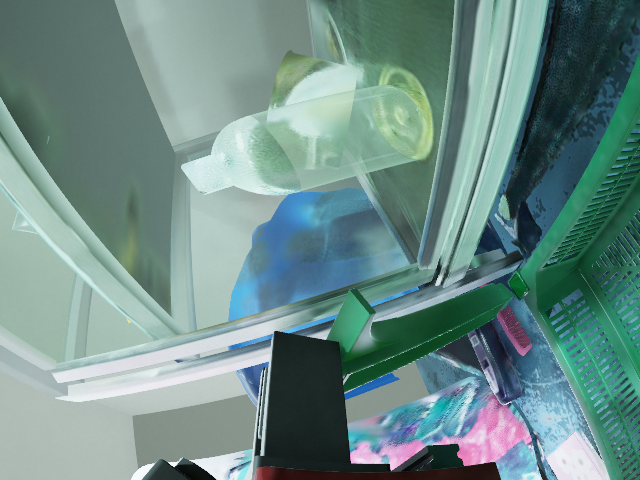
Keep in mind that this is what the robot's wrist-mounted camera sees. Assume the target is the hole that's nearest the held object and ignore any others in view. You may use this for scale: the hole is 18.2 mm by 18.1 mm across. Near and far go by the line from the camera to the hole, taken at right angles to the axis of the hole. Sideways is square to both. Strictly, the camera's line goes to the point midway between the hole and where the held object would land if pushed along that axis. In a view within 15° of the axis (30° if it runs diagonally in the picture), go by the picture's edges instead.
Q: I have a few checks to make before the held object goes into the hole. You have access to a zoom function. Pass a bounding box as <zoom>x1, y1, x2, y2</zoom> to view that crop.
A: <zoom>440, 230, 550, 340</zoom>
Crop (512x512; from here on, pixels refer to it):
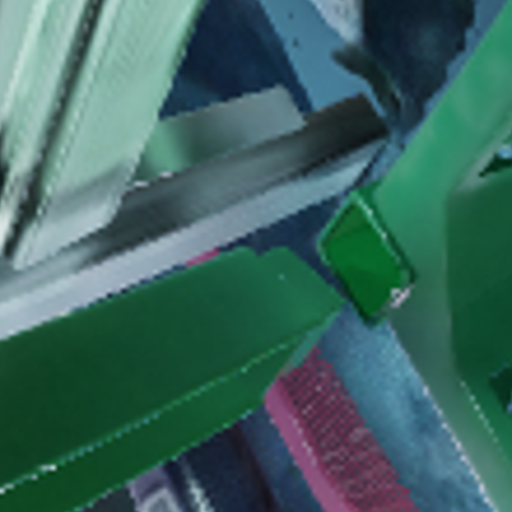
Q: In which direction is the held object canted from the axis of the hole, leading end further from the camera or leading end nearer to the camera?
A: Further
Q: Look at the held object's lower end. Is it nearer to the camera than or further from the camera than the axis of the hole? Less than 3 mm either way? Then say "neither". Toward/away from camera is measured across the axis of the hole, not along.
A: neither
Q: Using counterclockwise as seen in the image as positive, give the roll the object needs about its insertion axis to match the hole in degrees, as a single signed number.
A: -11
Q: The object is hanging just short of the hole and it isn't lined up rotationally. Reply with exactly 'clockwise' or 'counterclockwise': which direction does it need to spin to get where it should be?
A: clockwise
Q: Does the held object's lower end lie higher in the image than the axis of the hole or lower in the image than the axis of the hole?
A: Lower
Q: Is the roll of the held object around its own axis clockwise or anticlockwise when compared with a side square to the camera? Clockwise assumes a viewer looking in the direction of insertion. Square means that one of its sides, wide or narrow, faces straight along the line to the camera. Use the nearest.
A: Anticlockwise
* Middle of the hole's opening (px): (360, 262)
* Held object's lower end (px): (292, 305)
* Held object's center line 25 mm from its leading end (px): (234, 334)
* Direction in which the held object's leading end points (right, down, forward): [0.82, -0.07, 0.56]
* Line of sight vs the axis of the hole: 55 degrees
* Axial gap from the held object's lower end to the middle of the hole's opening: 18.5 mm
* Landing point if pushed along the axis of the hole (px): (364, 269)
